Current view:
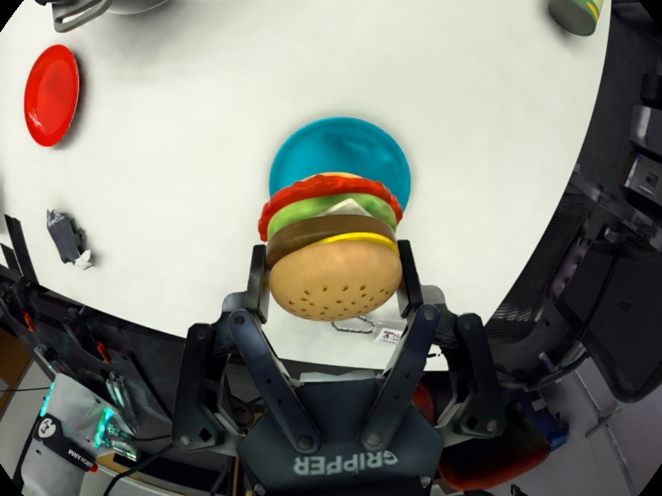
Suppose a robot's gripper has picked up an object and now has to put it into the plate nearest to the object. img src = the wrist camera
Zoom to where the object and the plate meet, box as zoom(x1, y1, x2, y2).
zoom(190, 70, 490, 370)
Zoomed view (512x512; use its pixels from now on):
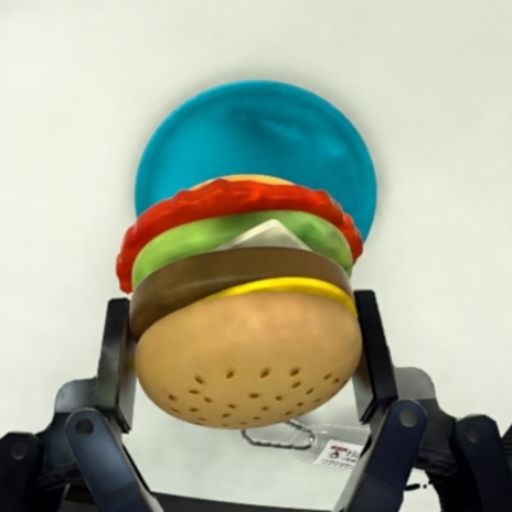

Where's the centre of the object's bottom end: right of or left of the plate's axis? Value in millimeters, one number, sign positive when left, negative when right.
9.6

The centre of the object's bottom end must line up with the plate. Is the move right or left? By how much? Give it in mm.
right, 9.6 mm

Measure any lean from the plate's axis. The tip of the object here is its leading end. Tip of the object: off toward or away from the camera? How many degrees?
Toward, 31°

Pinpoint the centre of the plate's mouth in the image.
[256, 203]

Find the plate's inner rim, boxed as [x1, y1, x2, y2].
[139, 88, 368, 303]

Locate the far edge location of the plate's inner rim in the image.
[272, 302]

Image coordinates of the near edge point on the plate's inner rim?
[236, 87]

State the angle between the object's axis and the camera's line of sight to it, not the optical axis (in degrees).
53°

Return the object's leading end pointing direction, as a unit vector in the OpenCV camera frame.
[-0.12, -0.87, 0.48]

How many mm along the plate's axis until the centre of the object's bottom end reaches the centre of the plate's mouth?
29.7 mm

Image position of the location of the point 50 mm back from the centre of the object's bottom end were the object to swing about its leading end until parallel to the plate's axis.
[244, 309]

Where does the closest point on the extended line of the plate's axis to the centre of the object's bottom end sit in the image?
[263, 230]

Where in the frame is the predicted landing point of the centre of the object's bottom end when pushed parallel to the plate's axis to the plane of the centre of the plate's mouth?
[233, 207]
